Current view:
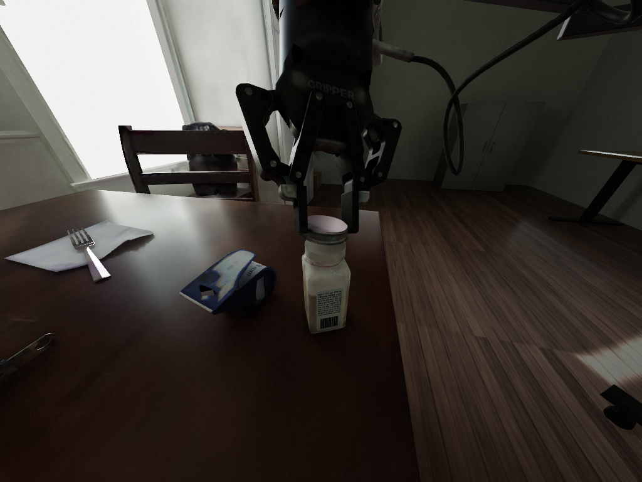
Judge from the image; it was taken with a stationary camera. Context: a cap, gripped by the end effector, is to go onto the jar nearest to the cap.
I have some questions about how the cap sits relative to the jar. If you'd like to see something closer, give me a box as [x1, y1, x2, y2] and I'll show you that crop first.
[260, 180, 360, 280]
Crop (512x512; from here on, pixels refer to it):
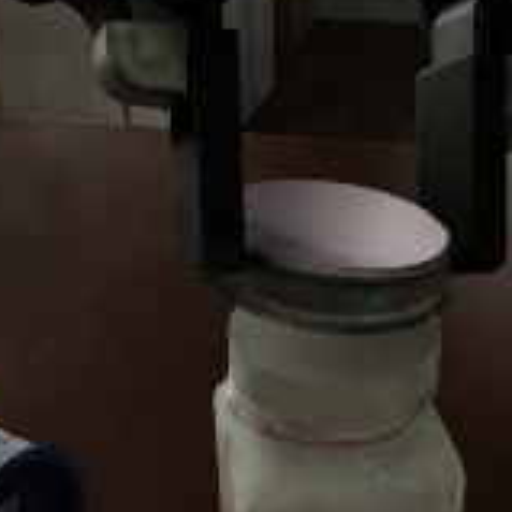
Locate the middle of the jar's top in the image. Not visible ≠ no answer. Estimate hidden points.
[334, 323]
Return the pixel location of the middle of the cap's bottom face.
[324, 276]
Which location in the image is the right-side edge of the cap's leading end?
[448, 292]
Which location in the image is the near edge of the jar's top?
[334, 385]
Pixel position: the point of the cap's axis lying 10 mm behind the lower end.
[332, 224]
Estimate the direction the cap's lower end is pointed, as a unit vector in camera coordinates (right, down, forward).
[-0.13, 0.89, 0.44]
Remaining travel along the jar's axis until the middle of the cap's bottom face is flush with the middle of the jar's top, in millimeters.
9.2 mm
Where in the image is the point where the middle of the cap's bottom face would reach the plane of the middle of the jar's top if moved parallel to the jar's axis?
[324, 320]
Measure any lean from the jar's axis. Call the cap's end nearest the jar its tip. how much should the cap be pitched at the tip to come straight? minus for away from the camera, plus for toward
-5°
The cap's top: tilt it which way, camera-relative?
Toward the camera.
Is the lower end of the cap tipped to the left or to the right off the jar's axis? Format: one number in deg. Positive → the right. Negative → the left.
-7
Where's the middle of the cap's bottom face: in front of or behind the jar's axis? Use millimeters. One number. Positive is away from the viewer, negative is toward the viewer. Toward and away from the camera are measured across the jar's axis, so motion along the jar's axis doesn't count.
0.8
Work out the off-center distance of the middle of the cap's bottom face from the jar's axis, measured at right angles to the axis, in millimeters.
2.1
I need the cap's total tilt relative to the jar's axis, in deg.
9
